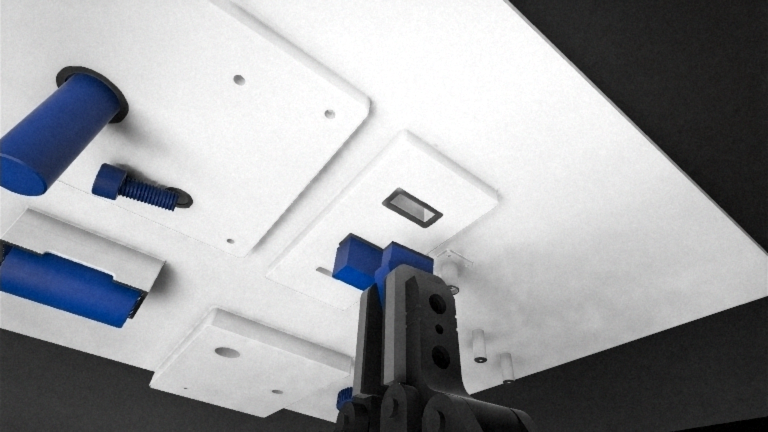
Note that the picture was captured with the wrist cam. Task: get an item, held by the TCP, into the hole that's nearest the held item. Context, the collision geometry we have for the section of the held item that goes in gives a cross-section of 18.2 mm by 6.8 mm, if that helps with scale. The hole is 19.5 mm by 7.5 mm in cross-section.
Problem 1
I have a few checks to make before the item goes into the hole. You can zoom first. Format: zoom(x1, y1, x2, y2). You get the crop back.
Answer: zoom(340, 160, 470, 290)
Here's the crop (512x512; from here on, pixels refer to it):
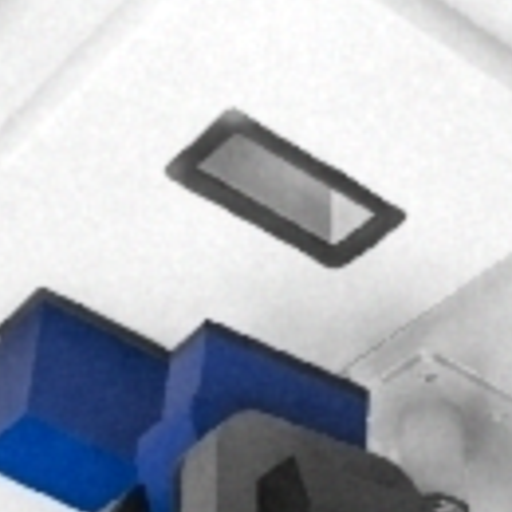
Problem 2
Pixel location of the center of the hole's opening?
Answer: (287, 194)
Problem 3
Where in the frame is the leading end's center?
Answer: (270, 370)
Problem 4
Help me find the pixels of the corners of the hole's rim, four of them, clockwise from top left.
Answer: (191, 170), (236, 131), (380, 217), (333, 252)
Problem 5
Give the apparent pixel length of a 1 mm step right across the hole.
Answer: 9.6
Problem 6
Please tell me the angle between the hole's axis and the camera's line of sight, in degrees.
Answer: 46
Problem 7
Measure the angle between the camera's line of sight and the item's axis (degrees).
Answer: 56
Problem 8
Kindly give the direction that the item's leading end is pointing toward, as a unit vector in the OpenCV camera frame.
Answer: [0.11, -0.77, 0.63]
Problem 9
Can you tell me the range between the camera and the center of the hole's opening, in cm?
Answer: 16.9 cm
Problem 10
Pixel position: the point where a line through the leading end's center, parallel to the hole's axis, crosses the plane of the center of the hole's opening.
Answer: (276, 193)
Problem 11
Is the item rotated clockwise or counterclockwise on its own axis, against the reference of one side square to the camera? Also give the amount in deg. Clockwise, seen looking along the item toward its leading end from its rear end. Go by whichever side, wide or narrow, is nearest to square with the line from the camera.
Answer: 30° clockwise
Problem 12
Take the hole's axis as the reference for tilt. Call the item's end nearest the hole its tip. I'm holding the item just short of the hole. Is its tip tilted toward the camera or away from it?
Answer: Toward the camera.
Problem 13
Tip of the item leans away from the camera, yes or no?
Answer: No
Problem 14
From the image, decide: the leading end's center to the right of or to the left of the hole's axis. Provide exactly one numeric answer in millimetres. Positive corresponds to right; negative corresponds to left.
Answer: -1.1
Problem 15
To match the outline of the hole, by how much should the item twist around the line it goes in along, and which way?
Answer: Clockwise, 6°.
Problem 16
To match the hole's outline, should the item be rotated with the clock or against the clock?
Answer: with
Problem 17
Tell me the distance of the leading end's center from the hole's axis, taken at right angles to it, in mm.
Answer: 1.1
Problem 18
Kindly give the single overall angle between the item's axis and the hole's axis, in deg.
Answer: 4
